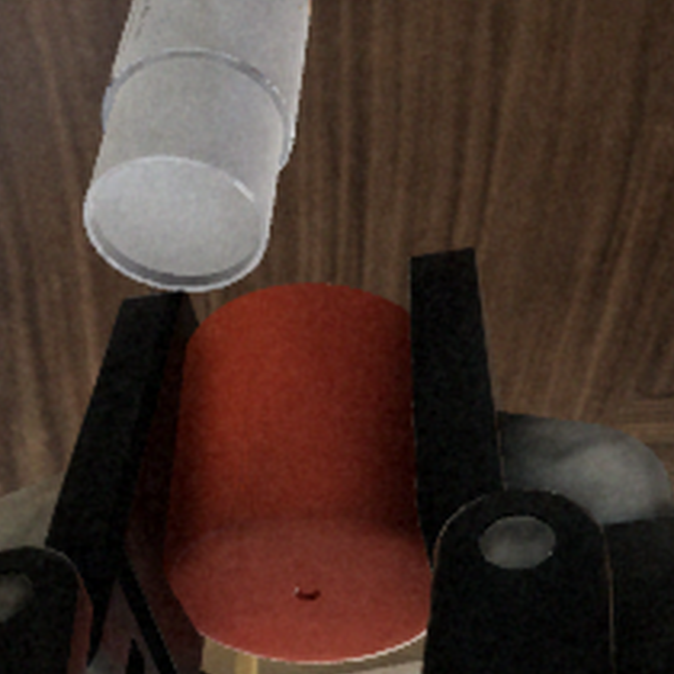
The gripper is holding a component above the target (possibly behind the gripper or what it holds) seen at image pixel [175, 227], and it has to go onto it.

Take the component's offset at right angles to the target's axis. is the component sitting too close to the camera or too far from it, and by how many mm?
too close to the camera, 9.8 mm

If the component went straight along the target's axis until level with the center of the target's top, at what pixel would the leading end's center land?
[329, 192]

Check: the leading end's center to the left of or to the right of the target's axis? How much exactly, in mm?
Right, 17.7 mm

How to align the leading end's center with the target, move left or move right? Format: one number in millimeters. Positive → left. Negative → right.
17.7

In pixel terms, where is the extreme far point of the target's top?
[169, 290]

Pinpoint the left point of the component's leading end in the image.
[184, 357]

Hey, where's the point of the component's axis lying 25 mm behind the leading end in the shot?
[307, 585]

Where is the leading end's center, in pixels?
[313, 372]

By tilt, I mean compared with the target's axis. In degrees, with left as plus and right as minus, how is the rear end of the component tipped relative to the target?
-2.7°

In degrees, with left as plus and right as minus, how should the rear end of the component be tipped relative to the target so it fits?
+2.7°

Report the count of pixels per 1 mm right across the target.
8.1

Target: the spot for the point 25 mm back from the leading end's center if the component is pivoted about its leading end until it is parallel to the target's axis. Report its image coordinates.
[293, 587]

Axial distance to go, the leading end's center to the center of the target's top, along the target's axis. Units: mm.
27.8 mm

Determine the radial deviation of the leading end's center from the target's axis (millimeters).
20.2 mm
